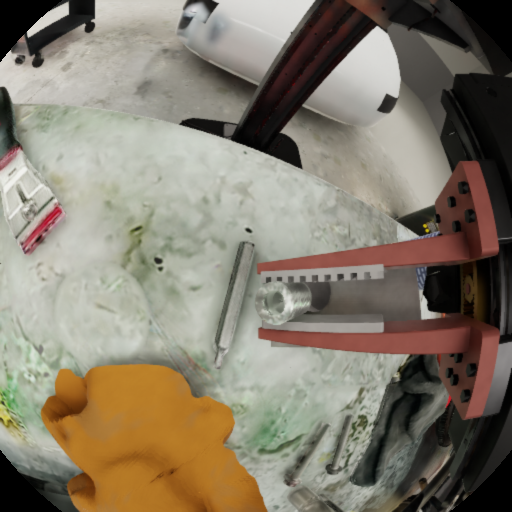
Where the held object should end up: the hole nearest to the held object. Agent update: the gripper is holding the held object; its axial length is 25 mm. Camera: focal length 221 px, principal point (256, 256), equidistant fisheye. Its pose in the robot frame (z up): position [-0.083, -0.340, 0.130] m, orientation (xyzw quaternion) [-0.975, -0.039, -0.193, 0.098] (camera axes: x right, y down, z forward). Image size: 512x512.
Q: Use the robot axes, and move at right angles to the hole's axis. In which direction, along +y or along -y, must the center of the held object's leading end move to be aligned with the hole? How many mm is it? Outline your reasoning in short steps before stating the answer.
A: Move down in the image ≈ -3.4 mm, along [-0.05, -1.00, -0.08]
Move farther from the camera ≈ -2.3 mm, along [-0.53, 0.10, -0.84]
y: -3.4 × -1.0 + -2.3 × 0.1 = 3.2 mm
Answer: 3.2 mm +y

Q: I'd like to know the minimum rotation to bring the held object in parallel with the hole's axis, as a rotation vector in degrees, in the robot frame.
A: [-3, -7, -5]

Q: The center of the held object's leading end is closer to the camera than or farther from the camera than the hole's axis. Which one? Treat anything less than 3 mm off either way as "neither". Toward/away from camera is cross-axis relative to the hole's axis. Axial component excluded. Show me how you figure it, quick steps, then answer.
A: Leading end at (297, 298), hole at (313, 291)
Gap along the axis ≈ 12.1 mm
Pushed straight in, it lands at (308, 298)
Its miss has a component of 4.5 px farther from the camera
Scale that way ≈ 2.01 px/mm
Offset = 4.5 / 2.01 = 2.2 mm
Answer: neither

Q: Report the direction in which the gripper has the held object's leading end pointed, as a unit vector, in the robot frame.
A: [0.77, 0.09, -0.64]

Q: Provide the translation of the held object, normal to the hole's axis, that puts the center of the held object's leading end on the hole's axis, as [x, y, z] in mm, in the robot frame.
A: [1.4, 3.1, 2.2]

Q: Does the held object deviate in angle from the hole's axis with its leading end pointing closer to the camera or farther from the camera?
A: Farther

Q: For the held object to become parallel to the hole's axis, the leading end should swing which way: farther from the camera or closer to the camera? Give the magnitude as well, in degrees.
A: 8 deg closer
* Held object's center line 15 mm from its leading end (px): (285, 300)
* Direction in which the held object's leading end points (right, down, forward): [0.46, 0.11, 0.88]
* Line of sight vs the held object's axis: 17 deg
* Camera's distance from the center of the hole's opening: 10.3 cm
